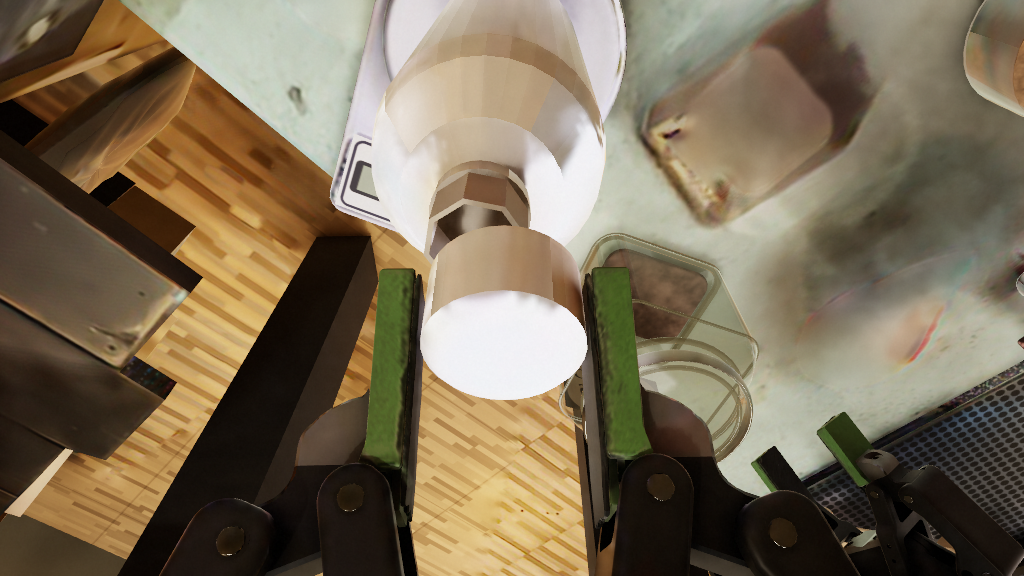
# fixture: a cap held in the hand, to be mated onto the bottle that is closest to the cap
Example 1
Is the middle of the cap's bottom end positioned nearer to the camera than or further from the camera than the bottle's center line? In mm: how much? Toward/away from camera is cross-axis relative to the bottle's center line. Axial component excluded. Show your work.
Leading end at x=504, y=283, bottle at x=475, y=247
Gap along the axis ≈ 25.8 mm
Pushed straight on, it lands at x=507, y=228
Its miss has a component of 21.4 px nearer to the camera
Scale that way ≈ 3.44 px/mm
Offset = 21.4 / 3.44 = 6.2 mm
So: Nearer, 6.2 mm
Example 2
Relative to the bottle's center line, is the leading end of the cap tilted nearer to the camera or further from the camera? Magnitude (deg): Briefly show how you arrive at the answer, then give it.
Leading end at x=504, y=283
20 mm back along its center line: x=503, y=355
If it were straight, that would be at x=502, y=340
The difference has a component of 16.4 px further from the camera
At about 4.05 px/mm, that's 16.4 / 4.05 = 4.0 mm
Its back end leans asin(4.0 / 20) = 12° that way, so its leading end points nearer to the camera
So: Nearer, 12°
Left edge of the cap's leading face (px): x=429, y=278
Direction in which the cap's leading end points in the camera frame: [0.00, -0.71, 0.71]
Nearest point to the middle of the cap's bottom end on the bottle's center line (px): x=468, y=303
